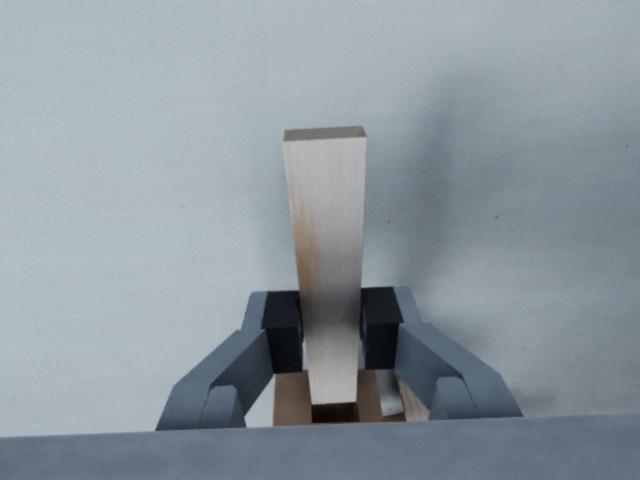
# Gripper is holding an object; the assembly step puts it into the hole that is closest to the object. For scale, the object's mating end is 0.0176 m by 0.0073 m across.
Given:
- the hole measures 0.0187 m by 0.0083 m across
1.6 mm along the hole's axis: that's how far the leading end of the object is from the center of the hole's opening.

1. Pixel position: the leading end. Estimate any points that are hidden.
(333, 394)
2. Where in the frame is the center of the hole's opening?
(335, 411)
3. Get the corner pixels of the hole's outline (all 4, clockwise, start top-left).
(311, 400), (357, 399), (360, 422), (311, 423)
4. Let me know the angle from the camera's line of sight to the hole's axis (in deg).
18.6 degrees
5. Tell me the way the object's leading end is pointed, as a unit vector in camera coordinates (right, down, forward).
[0.04, 0.80, 0.60]
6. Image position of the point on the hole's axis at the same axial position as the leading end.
(335, 409)
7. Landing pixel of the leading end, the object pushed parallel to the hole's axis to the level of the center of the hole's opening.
(333, 395)
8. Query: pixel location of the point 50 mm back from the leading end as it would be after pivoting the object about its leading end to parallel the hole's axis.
(349, 331)
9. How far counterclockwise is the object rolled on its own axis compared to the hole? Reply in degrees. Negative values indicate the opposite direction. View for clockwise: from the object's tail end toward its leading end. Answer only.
-0.3
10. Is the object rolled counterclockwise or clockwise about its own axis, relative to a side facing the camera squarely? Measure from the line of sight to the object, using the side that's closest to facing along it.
counterclockwise
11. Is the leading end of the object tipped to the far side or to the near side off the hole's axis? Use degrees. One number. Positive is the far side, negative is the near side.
-6.5
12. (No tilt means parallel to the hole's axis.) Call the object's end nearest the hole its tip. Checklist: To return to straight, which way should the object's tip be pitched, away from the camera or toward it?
The tip should be pitched 6.5° away from the camera.
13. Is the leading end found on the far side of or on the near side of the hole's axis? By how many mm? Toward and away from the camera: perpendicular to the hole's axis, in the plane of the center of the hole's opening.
far side, 5.2 mm
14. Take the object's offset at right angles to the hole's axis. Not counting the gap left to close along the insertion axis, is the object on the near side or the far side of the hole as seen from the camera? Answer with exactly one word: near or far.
far
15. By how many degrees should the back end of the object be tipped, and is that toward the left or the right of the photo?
8.5°, toward the right.
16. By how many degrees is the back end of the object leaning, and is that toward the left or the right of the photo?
8.5°, toward the left.
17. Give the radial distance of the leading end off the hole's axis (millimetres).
5.7 mm
